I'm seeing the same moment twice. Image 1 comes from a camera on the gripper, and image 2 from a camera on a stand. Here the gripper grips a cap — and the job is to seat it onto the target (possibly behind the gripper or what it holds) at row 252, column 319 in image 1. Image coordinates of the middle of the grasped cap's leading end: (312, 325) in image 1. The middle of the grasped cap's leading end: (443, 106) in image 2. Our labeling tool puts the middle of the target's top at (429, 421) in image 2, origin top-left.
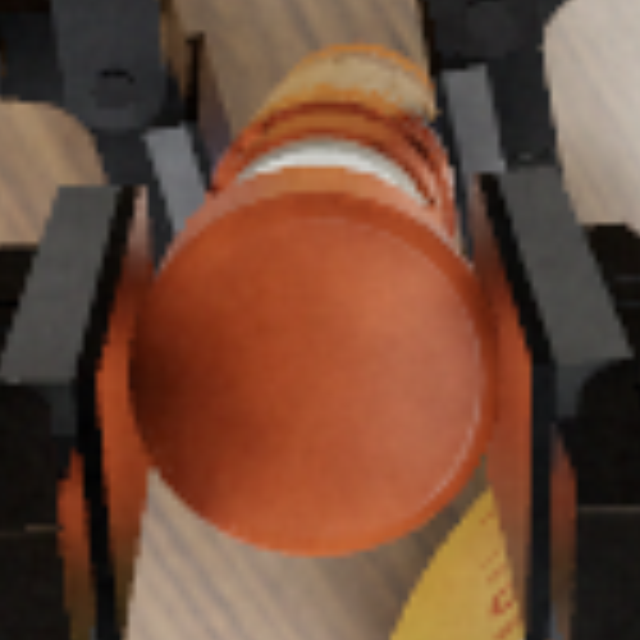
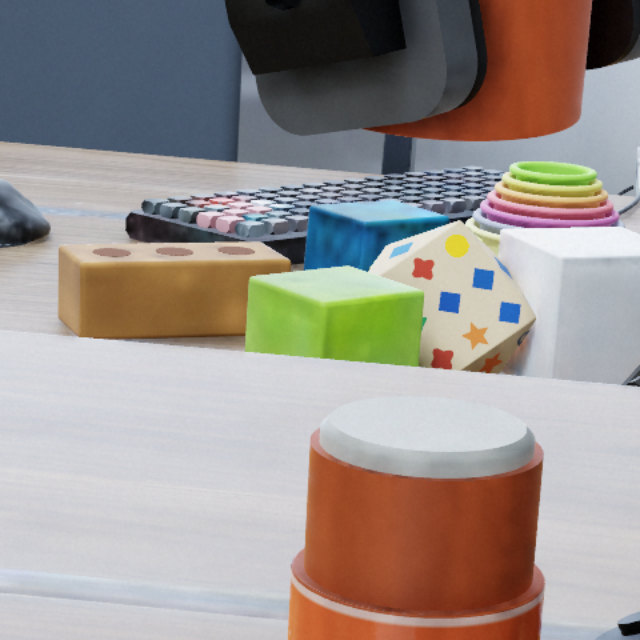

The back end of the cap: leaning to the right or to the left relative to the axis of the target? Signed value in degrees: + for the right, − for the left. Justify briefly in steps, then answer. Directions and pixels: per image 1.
Leading end at (312, 325)
20 mm back along its center line: (315, 369)
If it were straight, that would be at (293, 384)
The difference has a component of 21.5 px to the right
At about 13.56 px/mm, that's 21.5 / 13.56 = 1.6 mm
Its back end leans asin(1.6 / 20) = 5° that way, so its leading end points to the left
Final answer: +5
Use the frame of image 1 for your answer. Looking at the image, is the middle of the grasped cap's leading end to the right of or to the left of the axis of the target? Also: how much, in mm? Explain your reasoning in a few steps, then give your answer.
Leading end at (312, 325), target at (319, 252)
Gap along the axis ≈ 33.0 mm
Pushed straight on, it lands at (335, 253)
Its miss has a component of 15.7 px to the right
Scale that way ≈ 9.93 px/mm
Offset = 15.7 / 9.93 = 1.6 mm
Final answer: 1.6 mm right
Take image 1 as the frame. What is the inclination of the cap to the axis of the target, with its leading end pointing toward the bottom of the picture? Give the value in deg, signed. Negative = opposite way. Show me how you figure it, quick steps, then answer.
Leading end at (312, 325)
20 mm back along its center line: (315, 369)
If it were straight, that would be at (293, 384)
The difference has a component of 14.9 px toward the top of the picture
At about 13.0 px/mm, that's 14.9 / 13.0 = 1.1 mm
Its back end leans asin(1.1 / 20) = 3° that way, so its leading end points toward the bottom of the picture
Final answer: +3
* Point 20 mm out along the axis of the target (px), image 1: (305, 292)
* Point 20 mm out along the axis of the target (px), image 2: (443, 233)
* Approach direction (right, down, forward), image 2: [-0.05, 0.94, 0.34]
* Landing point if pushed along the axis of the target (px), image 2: (419, 424)
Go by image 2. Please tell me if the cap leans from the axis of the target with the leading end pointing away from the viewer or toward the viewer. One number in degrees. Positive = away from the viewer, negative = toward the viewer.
+6
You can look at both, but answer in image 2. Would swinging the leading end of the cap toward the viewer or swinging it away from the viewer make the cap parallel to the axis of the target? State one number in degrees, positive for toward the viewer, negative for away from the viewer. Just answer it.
+6
